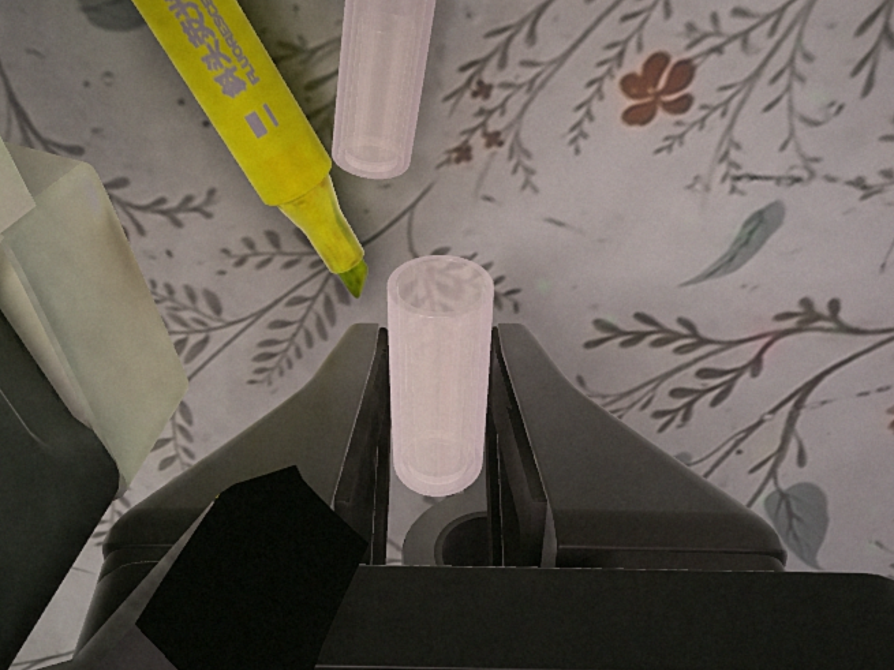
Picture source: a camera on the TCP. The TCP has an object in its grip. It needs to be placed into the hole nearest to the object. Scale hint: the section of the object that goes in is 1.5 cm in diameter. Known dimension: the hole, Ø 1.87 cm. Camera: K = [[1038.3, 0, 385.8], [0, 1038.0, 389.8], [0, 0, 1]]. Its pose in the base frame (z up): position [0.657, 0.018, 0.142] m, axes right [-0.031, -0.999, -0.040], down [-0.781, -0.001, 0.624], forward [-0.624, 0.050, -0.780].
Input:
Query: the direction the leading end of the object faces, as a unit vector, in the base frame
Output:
[-1.00, 0.01, -0.05]

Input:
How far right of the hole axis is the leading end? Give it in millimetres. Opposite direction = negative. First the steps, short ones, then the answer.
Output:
Leading end at [437, 464], hole at [494, 553]
Gap along the axis ≈ 20.9 mm
Pushed straight in, it lands at [436, 551]
Its miss has a component of 58.2 px left
Scale that way ≈ 5.66 px/mm
Offset = 58.2 / 5.66 = 10.3 mm
=> -10.3

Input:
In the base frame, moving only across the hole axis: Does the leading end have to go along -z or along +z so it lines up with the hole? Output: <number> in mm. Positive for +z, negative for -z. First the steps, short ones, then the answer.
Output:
Move right ≈ 10.3 mm, along [-0.01, -1.00, 0.05]
Move farther from the camera ≈ 0.0 mm, along [0.00, -0.05, -1.00]
z: 10.3 × 0.05 + 0.0 × -1.0 = 0.5 mm
=> 0.5

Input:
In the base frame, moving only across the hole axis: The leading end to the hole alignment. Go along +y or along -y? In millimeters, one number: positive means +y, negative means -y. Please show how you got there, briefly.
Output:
Move right ≈ 10.3 mm, along [-0.01, -1.00, 0.05]
Move farther from the camera ≈ 0.0 mm, along [0.00, -0.05, -1.00]
y: 10.3 × -1.0 + 0.0 × -0.05 = -10.3 mm
=> -10.3

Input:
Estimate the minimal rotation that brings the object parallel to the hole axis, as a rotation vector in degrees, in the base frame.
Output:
[0, 3, 0]

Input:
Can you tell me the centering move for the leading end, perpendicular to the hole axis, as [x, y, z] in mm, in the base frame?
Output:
[-0.1, -10.3, 0.5]

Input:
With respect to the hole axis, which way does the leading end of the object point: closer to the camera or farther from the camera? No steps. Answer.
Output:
farther

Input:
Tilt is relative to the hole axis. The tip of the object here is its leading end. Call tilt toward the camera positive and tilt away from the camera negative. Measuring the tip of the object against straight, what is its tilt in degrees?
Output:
-3°
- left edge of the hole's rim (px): [441, 551]
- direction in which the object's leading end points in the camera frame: [0.02, 0.75, 0.67]
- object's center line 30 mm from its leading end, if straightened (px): [439, 314]
